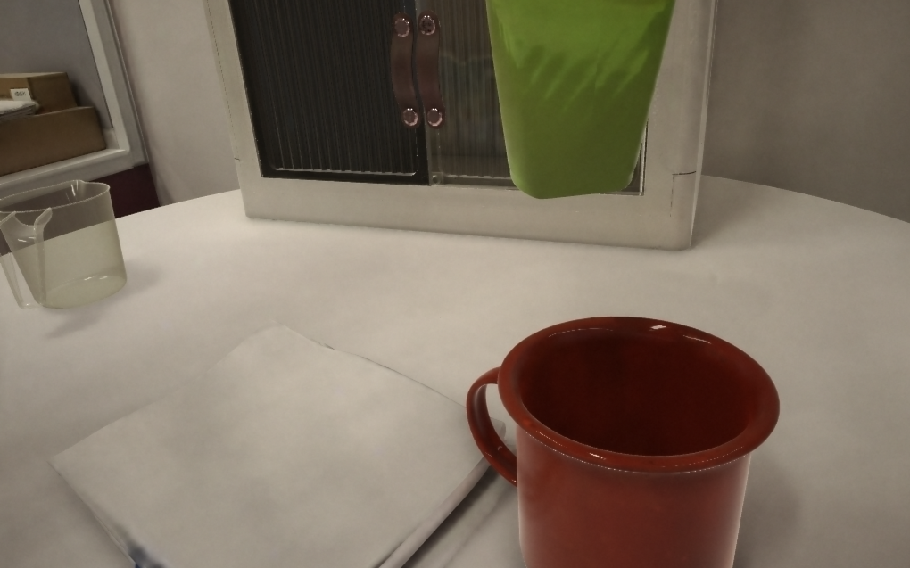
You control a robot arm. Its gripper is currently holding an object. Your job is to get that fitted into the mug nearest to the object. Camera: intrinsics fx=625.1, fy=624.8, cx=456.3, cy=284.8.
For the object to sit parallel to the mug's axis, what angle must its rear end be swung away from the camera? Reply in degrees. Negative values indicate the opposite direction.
15
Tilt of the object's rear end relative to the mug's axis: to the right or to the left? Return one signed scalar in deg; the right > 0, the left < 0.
3
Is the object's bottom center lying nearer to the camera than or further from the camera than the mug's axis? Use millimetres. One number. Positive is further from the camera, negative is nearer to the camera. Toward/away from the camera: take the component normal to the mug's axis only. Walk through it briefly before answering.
Bottom at (570, 174), mug at (631, 375)
Gap along the axis ≈ 74.3 mm
Pushed straight in, it lands at (567, 399)
Its miss has a component of 29.3 px nearer to the camera
Scale that way ≈ 1.66 px/mm
Offset = 29.3 / 1.66 = 17.7 mm
Answer: -17.7
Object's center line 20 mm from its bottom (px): (574, 105)
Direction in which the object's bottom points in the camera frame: [0.07, 0.77, 0.64]
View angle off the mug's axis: 58°
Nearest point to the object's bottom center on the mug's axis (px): (644, 159)
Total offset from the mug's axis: 26.9 mm
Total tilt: 16°
